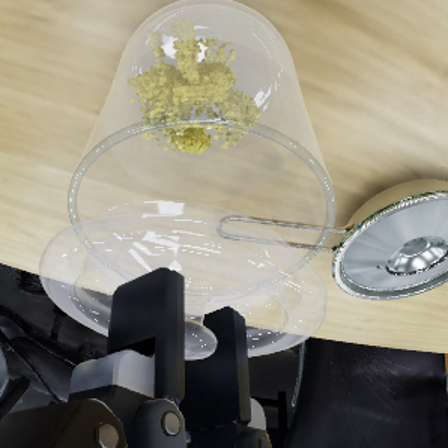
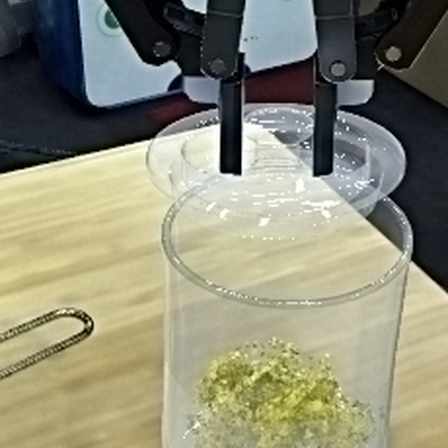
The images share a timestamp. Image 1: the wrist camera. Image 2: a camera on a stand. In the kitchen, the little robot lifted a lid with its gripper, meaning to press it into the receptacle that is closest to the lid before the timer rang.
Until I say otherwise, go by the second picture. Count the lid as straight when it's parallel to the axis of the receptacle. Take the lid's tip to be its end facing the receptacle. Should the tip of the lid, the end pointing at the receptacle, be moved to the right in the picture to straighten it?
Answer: No
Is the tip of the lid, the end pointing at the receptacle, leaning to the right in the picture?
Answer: Yes
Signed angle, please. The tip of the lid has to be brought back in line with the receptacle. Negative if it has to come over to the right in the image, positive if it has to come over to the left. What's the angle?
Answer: 2°
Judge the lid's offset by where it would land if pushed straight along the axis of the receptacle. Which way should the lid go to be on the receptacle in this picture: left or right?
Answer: right
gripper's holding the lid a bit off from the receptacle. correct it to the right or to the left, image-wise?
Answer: to the right
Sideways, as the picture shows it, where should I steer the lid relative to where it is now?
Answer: Further right
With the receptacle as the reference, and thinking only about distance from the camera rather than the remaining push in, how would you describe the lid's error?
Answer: Further from the camera than the target
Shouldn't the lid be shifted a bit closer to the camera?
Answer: Yes
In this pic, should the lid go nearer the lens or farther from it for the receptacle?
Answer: Nearer
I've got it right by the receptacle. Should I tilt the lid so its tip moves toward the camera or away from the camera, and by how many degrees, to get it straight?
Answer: Tip away from the camera, 8°
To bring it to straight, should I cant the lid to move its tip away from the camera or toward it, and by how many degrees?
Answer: Tip away from the camera, 8°
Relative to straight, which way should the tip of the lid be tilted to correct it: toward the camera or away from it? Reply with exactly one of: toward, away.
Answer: away
